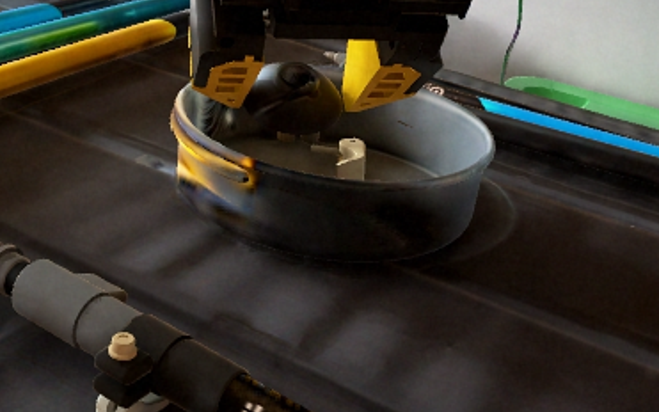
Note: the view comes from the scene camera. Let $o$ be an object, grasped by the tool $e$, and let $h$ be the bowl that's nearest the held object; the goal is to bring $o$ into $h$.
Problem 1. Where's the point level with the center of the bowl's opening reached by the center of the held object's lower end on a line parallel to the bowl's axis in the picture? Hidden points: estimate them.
(288, 124)

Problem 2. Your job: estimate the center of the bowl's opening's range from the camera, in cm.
51.3 cm

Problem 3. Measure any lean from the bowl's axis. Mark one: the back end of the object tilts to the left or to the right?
right

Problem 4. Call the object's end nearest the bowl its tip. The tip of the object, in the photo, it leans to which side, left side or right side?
left

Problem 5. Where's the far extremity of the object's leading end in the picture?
(298, 69)

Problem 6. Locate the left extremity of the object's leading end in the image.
(241, 90)

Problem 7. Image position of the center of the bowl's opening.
(334, 114)

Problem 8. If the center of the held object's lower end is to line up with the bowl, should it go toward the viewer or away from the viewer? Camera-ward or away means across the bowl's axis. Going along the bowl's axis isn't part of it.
Away

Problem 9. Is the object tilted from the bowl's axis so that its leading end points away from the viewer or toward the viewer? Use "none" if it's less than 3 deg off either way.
Away

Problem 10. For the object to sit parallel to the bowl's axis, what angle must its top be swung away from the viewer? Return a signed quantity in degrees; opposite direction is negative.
+20

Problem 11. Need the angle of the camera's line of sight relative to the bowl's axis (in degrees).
70

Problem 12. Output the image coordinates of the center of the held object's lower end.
(291, 100)

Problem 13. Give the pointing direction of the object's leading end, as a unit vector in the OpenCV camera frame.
[-0.13, 0.75, 0.65]

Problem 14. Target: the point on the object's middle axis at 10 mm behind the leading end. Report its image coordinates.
(295, 84)

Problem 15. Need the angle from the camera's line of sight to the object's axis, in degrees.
50

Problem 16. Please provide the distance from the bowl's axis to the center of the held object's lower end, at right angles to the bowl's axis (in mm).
30.3
